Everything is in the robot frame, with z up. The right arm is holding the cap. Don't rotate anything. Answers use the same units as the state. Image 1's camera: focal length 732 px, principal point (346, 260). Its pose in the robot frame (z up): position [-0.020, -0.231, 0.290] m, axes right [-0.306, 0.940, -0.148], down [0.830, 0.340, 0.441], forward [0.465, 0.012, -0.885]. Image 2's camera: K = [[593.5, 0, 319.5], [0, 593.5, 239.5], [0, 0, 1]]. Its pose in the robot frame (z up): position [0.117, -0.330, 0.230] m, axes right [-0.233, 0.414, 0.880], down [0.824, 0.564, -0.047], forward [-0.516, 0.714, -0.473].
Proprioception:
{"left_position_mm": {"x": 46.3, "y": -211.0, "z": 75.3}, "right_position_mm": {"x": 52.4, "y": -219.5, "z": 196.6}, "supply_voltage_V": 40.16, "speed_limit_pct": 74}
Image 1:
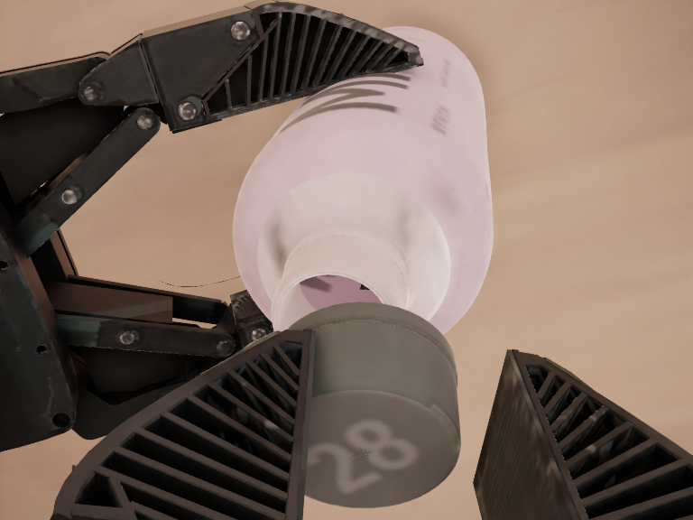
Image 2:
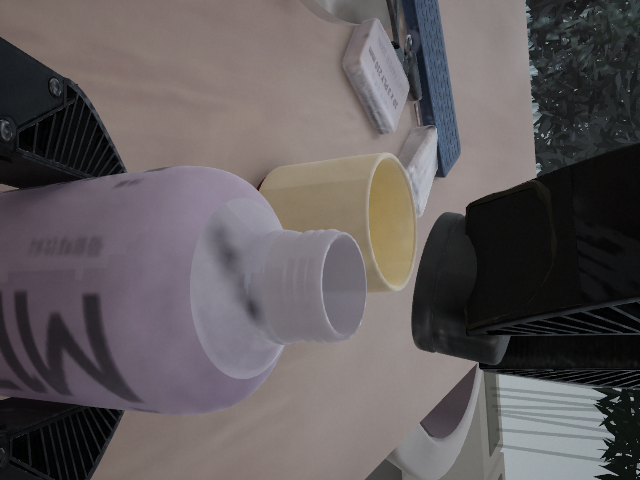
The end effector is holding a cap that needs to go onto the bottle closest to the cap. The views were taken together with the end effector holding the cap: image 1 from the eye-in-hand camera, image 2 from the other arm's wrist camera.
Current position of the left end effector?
{"x": 46.3, "y": -211.0, "z": 75.3}
